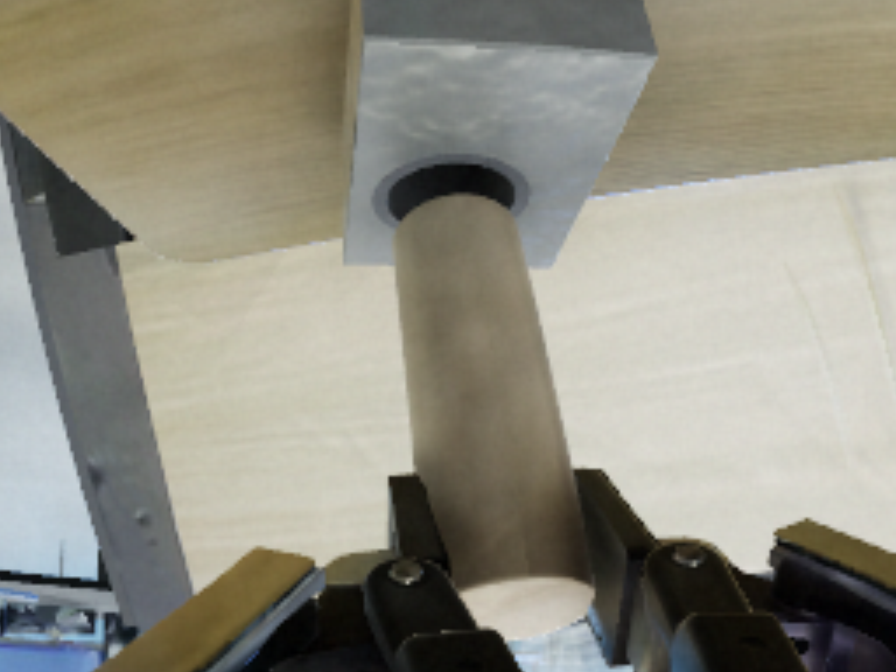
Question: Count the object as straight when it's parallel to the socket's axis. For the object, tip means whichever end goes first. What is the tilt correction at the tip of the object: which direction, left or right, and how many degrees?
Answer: Right, 4°

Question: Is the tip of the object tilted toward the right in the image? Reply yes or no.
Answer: no

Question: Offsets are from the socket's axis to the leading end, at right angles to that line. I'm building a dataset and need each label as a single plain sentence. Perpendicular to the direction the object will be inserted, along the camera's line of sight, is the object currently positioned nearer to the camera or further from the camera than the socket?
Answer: It is positioned nearer to the camera.

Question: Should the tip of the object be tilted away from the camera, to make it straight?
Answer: No
